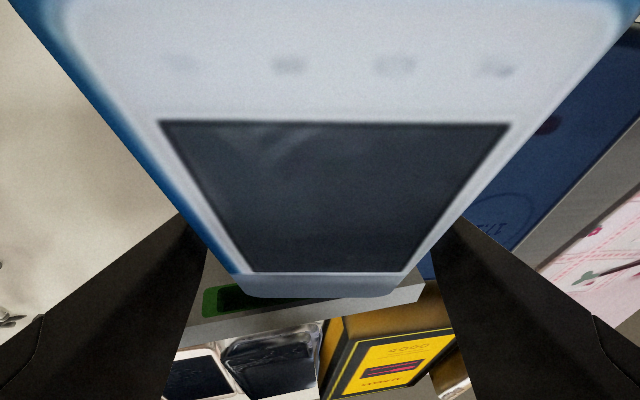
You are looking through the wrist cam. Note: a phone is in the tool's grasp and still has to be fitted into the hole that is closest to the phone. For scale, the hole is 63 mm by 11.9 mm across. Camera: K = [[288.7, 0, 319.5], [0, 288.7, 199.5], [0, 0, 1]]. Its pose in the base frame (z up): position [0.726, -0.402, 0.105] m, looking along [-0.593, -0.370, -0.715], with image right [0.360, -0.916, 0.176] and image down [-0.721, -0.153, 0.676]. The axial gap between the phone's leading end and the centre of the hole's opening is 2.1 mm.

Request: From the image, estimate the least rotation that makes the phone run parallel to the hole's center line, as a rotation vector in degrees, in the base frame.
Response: [-5, 14, -3]
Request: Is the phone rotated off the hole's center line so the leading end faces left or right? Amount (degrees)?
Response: 1 degree right
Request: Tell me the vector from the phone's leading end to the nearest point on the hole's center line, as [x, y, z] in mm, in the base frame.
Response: [-4.5, 12.0, -2.7]
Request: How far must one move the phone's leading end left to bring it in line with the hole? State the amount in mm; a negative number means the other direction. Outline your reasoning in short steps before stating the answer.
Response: Leading end at (318, 286), hole at (289, 287)
Gap along the axis ≈ 2.1 mm
Pushed straight in, it lands at (317, 289)
Its miss has a component of 28.9 px right
Scale that way ≈ 2.22 px/mm
Offset = 28.9 / 2.22 = 13.0 mm
=> 13.0
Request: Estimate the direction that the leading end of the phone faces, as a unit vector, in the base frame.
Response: [-0.89, -0.38, -0.26]
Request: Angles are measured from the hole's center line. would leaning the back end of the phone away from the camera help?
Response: yes
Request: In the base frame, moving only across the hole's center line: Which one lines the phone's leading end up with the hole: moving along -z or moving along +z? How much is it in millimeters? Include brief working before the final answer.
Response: Move right ≈ -13.0 mm, along [0.35, -0.93, 0.10]
Move farther from the camera ≈ 1.5 mm, along [0.03, -0.09, -1.00]
z: -13.0 × 0.1 + 1.5 × -1.0 = -2.8 mm
=> 2.8 mm -z
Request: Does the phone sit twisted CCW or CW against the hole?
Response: It sits twisted 11° CW.
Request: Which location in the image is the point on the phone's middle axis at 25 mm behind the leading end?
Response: (318, 268)
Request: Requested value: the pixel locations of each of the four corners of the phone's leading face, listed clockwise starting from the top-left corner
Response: (259, 274), (375, 274), (378, 298), (257, 298)
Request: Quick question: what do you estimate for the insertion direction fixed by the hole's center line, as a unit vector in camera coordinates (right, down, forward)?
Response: [-0.02, 0.73, 0.68]
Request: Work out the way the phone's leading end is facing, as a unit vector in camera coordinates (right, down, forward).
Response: [-0.02, 0.53, 0.85]
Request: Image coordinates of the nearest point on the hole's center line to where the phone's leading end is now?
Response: (288, 285)
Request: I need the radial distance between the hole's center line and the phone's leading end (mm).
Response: 13.1
